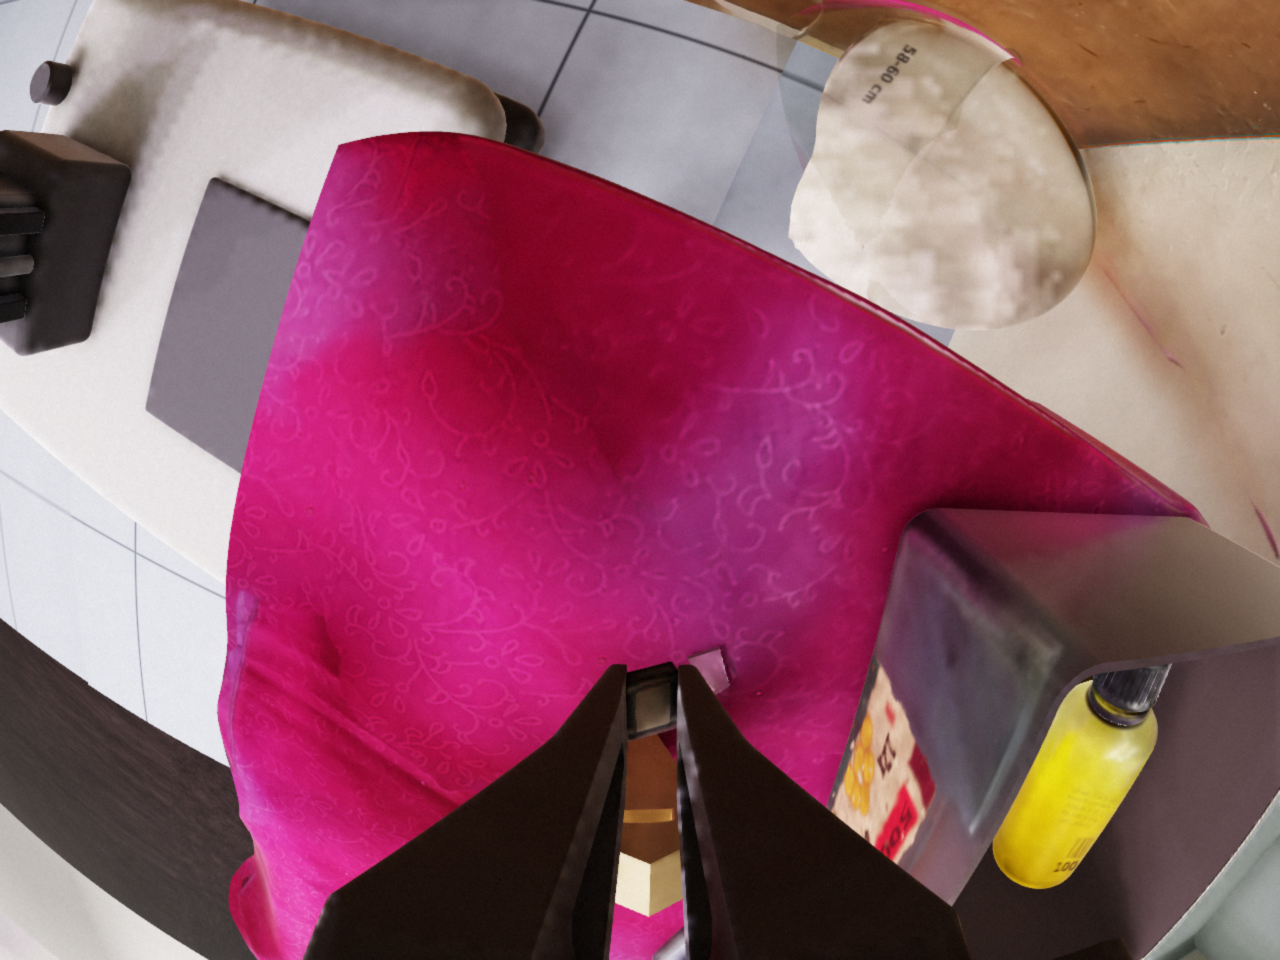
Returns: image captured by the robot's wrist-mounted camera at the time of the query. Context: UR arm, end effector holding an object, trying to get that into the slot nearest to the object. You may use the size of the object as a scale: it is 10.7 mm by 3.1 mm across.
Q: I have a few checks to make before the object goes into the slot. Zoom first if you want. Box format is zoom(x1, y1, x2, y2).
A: zoom(510, 630, 800, 920)
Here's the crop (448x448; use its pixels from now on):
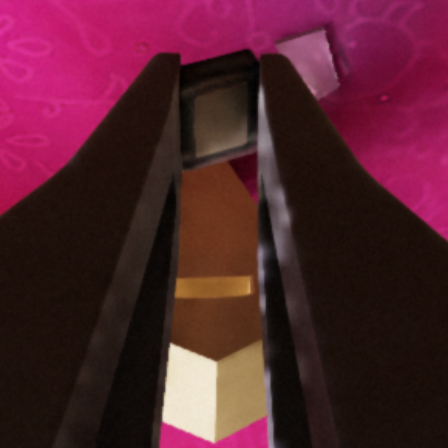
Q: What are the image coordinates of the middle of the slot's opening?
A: (211, 287)
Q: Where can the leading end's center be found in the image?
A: (216, 156)
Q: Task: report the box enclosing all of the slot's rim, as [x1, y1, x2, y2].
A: [172, 276, 250, 297]
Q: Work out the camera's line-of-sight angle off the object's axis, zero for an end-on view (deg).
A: 44
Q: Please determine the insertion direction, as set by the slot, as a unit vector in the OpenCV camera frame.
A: [0.00, 0.95, 0.32]
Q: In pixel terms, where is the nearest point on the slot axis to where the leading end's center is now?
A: (213, 147)
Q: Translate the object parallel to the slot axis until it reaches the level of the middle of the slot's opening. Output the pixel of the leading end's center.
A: (214, 296)
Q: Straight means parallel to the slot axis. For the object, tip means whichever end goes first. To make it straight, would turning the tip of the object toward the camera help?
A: Yes
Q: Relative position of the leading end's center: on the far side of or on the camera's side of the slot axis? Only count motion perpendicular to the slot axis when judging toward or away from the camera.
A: camera's side
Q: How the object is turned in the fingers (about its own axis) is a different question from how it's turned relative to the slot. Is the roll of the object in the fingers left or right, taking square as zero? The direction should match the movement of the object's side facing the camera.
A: right
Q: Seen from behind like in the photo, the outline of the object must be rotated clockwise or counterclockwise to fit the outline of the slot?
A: clockwise
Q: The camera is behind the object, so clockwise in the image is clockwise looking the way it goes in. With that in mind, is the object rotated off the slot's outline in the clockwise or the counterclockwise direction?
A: It's rotated off in the counterclockwise direction.
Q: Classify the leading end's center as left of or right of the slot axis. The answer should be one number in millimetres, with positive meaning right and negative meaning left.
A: 0.5
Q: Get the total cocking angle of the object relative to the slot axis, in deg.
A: 4
